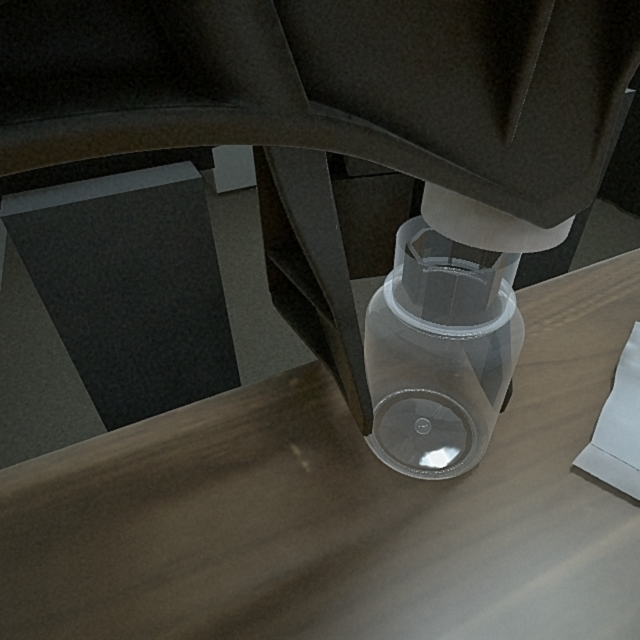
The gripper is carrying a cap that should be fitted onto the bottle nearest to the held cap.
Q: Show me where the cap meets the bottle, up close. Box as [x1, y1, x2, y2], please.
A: [270, 90, 570, 390]
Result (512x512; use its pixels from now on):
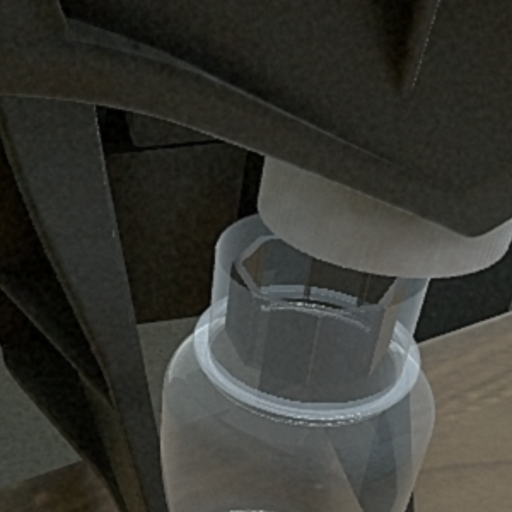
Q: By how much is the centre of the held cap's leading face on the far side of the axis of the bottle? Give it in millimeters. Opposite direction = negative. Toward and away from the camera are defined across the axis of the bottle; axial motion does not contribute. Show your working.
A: Bottom at x=378, y=218, bottle at x=318, y=270
Gap along the axis ≈ 6.4 mm
Pushed straight on, it lands at x=370, y=255
Its miss has a component of 22.4 px farther from the camera
Scale that way ≈ 3.17 px/mm
Offset = 22.4 / 3.17 = 7.1 mm
Final answer: 7.1
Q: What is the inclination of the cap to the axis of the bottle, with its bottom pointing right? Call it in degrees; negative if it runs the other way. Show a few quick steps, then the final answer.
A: Bottom at x=378, y=218
10 mm back along its center line: x=396, y=155
If it were straight, that would be at x=393, y=155
The difference has a component of 2.5 px right
At about 7.23 px/mm, that's 2.5 / 7.23 = 0.3 mm
Its upper end leans asin(0.3 / 10) = 2° that way, so its bottom points left
Final answer: -2
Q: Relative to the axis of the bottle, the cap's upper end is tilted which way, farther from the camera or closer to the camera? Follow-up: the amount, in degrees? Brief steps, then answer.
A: Bottom at x=378, y=218
10 mm back along its center line: x=396, y=155
If it were straight, that would be at x=393, y=155
The difference has a component of 1.1 px farther from the camera
At about 2.7 px/mm, that's 1.1 / 2.7 = 0.4 mm
Its upper end leans asin(0.4 / 10) = 2° that way, so its bottom points closer to the camera
Final answer: Farther, 2 degrees
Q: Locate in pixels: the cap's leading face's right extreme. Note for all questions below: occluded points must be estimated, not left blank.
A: x=508, y=240
